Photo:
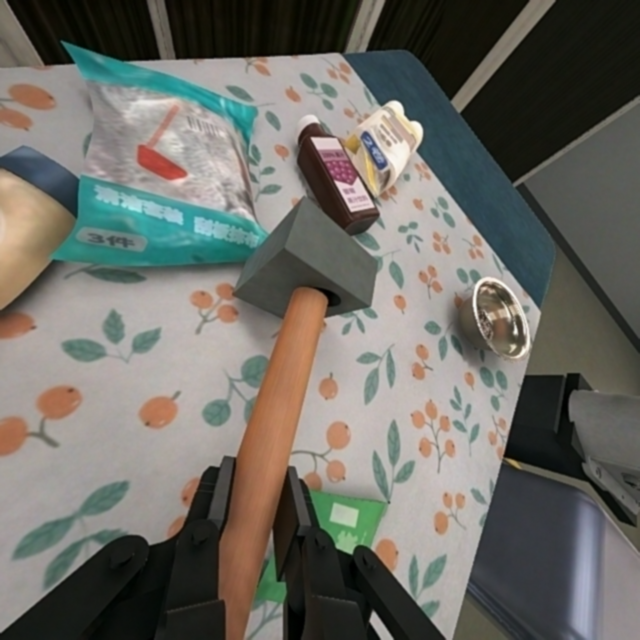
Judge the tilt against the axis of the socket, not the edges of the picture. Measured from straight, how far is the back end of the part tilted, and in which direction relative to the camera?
2°, toward the camera

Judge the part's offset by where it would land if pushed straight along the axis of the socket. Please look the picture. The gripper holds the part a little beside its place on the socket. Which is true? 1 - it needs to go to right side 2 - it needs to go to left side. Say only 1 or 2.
1
